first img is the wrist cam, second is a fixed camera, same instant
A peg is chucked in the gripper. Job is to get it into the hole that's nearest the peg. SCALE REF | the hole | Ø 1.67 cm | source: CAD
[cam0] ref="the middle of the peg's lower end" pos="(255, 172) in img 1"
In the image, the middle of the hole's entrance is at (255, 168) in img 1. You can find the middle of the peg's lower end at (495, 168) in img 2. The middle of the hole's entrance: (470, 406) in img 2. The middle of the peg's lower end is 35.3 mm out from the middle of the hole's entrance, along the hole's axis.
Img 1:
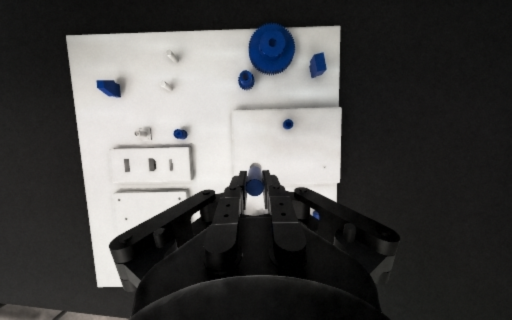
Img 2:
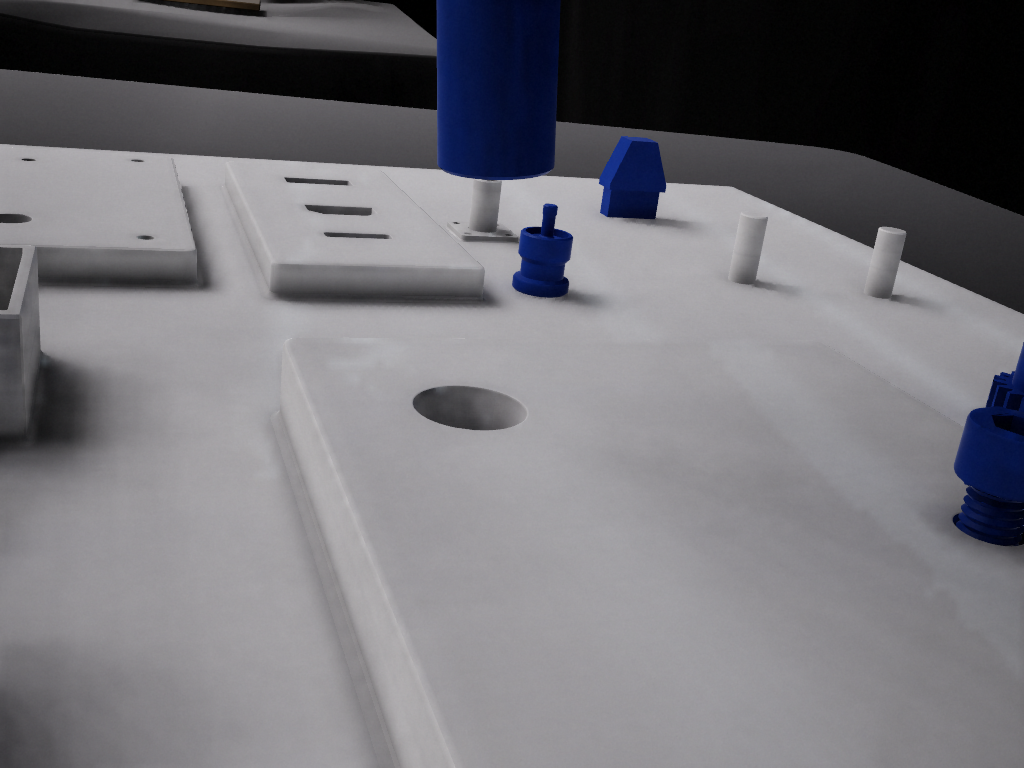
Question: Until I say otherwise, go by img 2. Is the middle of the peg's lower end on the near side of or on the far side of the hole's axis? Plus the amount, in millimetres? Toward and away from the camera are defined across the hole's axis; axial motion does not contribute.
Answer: Far side, 0.4 mm
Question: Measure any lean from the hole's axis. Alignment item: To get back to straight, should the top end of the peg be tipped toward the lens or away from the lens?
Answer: The top end should be tipped 2° away from the lens.
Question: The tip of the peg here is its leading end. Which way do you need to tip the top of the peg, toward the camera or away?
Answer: away
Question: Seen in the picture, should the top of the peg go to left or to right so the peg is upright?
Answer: right
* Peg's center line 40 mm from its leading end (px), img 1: (254, 184)
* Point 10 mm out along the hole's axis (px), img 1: (255, 169)
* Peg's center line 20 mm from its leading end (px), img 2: (498, 14)
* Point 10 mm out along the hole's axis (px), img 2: (477, 342)
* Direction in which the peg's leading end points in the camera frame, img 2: [-0.02, 0.92, 0.39]
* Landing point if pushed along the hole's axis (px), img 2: (469, 405)
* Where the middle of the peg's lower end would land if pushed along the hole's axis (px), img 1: (255, 168)
